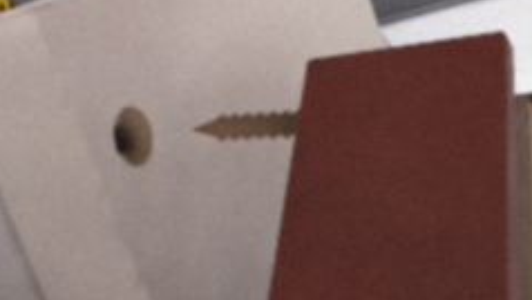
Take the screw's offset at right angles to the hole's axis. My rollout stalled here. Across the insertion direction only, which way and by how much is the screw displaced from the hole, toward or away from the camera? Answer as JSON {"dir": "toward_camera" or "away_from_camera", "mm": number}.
{"dir": "away_from_camera", "mm": 3.8}
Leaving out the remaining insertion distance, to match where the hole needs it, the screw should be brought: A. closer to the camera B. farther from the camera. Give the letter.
A
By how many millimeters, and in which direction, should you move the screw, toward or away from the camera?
3.8 mm toward the camera
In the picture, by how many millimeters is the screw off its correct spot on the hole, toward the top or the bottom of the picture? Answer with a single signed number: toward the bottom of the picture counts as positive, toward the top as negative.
+0.8 mm
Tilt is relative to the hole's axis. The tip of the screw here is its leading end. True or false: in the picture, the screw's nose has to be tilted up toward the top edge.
False
